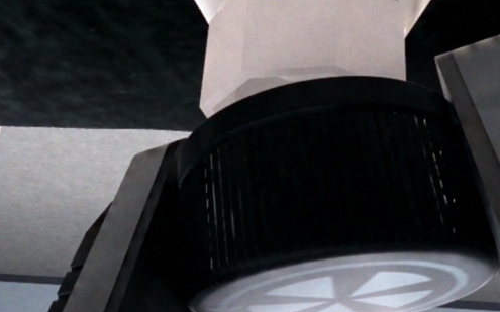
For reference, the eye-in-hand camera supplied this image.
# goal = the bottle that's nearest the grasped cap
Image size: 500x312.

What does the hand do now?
Tilt the grasped cap's back end 10 degrees left and 5 degrees away from the camera, pivoting on its leading end. Shift the grasped cap 1.6 mm left and 2.8 mm away from the camera. Then slide it straight on.
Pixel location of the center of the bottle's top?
(304, 121)
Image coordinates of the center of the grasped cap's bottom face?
(317, 159)
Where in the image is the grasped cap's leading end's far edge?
(315, 211)
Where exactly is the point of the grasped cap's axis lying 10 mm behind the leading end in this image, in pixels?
(330, 242)
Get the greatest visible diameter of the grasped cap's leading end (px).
286
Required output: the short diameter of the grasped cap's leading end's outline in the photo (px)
133
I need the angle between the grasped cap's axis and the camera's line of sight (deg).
63
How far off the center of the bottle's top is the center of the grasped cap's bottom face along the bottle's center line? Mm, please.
6.3 mm
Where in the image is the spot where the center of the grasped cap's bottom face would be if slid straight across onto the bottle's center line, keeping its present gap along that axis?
(302, 167)
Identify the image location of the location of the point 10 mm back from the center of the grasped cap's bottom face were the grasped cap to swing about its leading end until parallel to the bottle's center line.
(314, 244)
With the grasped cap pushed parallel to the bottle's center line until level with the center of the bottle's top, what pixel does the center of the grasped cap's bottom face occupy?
(318, 110)
